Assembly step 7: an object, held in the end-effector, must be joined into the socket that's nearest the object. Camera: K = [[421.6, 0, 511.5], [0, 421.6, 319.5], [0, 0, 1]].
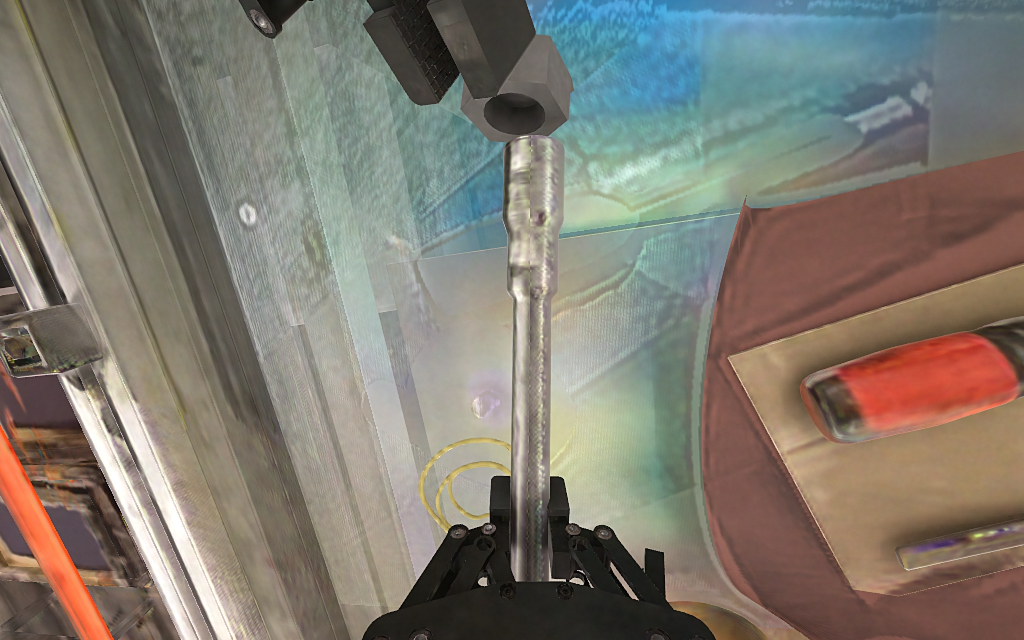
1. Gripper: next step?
Swing the object's back end 4.3 degrees to the left and 7.6 degrees nearer to the camera, pivoting on its leading end. Shift the object 8.9 mm to the left and 2.3 mm further from the camera. Then push it straight in.
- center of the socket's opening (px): (514, 115)
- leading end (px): (533, 148)
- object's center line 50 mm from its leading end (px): (532, 274)
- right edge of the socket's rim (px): (545, 118)
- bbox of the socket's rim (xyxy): [483, 92, 545, 135]
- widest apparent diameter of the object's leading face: 61 px
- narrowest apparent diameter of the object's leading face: 28 px
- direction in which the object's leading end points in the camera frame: [0.01, -1.00, 0.06]
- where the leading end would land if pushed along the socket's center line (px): (536, 113)
